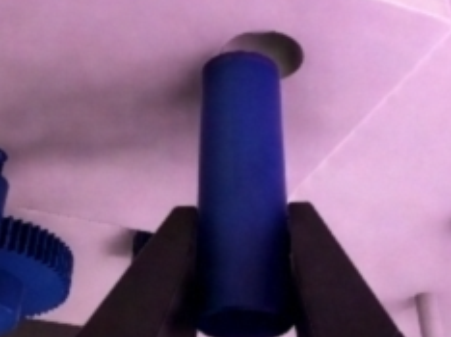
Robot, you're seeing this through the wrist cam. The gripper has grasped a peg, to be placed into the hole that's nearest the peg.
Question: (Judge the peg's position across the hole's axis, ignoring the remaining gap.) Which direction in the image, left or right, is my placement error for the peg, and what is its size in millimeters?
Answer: Left, 4.2 mm

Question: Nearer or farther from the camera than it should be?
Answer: farther

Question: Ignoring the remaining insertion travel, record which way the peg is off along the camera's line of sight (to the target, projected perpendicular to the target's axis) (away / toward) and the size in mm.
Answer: Away, 3.3 mm

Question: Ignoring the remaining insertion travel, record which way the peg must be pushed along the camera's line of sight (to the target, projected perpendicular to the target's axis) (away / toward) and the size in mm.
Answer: Toward, 3.3 mm
